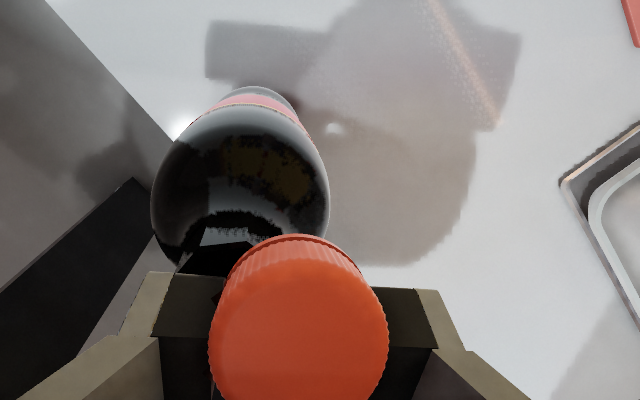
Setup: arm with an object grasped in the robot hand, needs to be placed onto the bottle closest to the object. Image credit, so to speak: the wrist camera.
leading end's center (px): x=294, y=304
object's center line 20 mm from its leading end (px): x=300, y=347
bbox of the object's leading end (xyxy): [221, 233, 365, 374]
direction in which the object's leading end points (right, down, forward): [-0.11, -0.08, 0.99]
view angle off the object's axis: 20 degrees
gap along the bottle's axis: 5.0 mm
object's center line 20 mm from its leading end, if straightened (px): x=303, y=375
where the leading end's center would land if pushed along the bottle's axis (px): x=293, y=291
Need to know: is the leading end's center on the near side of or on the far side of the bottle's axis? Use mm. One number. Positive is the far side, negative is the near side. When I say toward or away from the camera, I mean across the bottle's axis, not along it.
0.1
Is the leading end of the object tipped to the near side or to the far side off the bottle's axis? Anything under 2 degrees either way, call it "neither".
far side
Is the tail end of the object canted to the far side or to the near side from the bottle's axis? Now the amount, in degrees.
near side, 14 degrees
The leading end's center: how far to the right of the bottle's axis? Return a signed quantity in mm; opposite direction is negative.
13.4
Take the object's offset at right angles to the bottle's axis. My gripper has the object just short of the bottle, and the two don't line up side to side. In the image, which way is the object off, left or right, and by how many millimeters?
Right, 13.4 mm
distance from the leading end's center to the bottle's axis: 13.4 mm
